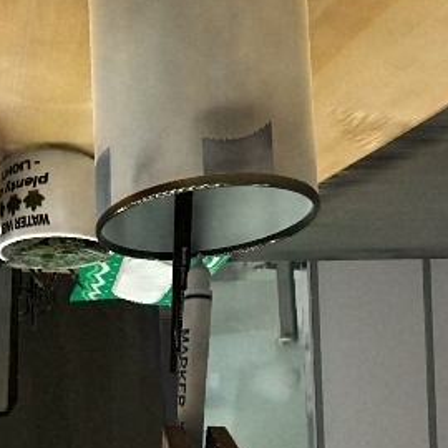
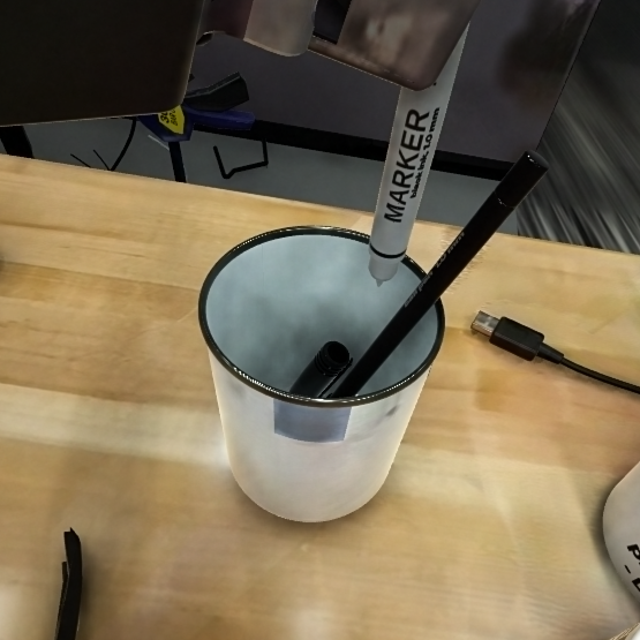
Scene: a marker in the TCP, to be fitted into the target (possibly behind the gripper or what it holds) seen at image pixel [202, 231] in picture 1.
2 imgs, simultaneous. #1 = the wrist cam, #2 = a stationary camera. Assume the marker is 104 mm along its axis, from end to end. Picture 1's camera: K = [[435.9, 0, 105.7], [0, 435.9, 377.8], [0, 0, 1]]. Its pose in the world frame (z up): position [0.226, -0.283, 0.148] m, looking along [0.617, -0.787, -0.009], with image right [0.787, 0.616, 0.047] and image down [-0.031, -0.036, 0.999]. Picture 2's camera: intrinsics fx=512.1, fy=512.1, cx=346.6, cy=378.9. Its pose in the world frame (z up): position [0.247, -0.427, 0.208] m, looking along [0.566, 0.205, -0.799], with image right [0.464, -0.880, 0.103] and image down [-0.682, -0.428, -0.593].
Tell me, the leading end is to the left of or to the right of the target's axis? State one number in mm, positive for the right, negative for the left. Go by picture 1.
-1.3

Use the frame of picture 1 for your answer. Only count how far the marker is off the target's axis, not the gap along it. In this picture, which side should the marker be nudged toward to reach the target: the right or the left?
It should be nudged toward the right.

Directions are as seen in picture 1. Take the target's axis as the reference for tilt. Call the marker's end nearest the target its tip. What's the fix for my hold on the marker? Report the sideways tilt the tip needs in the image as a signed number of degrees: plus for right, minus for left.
-5°

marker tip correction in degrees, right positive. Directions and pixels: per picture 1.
-5

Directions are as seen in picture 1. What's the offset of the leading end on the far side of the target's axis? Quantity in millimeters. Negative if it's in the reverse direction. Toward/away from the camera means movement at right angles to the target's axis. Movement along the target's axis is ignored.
17.0

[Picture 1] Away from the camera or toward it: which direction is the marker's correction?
Toward the camera.

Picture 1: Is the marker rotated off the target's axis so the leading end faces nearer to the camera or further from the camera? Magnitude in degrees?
Further, 2 deg

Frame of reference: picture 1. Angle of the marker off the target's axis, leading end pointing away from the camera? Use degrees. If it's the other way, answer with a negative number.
2
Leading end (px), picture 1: [199, 253]
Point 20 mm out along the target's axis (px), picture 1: [205, 288]
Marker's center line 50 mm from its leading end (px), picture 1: [193, 382]
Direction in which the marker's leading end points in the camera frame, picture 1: [0.05, -1.00, 0.02]
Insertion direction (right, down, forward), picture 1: [-0.05, -1.00, 0.01]
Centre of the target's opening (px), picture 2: [325, 301]
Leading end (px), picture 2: [378, 285]
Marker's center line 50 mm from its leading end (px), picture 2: [414, 136]
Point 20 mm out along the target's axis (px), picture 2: [330, 248]
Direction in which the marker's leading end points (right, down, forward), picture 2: [-0.11, 0.51, 0.85]
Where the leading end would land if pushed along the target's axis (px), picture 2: [377, 292]
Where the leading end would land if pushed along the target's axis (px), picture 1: [199, 245]
